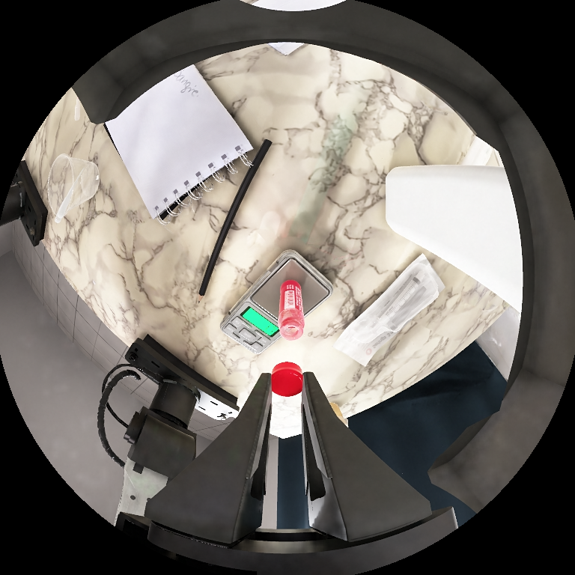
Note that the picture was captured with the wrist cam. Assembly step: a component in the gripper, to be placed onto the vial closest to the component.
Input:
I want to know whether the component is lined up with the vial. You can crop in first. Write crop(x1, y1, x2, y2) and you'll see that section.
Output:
crop(250, 290, 360, 400)
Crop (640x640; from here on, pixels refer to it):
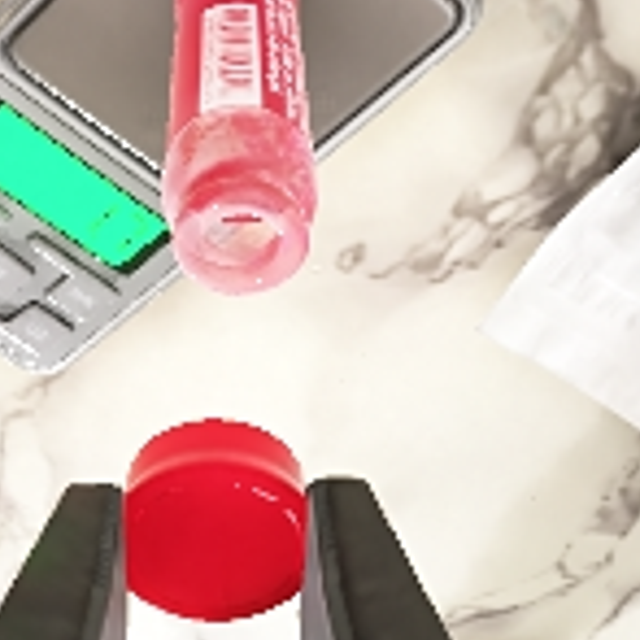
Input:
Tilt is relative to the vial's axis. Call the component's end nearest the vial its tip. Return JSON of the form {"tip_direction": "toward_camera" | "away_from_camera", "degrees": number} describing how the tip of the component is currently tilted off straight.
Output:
{"tip_direction": "away_from_camera", "degrees": 14}
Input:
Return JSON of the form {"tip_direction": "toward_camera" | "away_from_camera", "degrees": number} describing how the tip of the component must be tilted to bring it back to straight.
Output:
{"tip_direction": "toward_camera", "degrees": 14}
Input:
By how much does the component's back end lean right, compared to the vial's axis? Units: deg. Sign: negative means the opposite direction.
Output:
0
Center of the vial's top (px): (241, 249)
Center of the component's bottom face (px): (215, 487)
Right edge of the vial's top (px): (310, 248)
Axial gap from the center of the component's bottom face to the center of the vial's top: 35 mm
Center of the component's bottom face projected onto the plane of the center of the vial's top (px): (217, 238)
